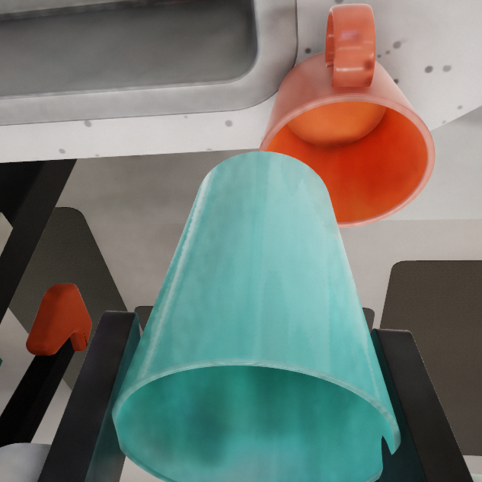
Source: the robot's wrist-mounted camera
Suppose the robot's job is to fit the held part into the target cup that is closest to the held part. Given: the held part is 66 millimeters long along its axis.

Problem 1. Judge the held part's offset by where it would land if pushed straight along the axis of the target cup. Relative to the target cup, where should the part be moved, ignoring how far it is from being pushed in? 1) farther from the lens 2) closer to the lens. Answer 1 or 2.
1
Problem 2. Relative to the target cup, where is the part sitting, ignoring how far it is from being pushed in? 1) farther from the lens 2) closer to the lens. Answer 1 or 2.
2
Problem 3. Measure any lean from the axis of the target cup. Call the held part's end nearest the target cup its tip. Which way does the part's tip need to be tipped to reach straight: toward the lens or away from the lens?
Toward the lens, by 6.7°.
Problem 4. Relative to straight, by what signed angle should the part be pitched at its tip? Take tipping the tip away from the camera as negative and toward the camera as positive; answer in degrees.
+6.7°
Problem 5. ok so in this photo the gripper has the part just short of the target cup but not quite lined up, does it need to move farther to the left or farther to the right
farther to the right
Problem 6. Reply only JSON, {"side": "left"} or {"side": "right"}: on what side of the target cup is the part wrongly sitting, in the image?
{"side": "left"}
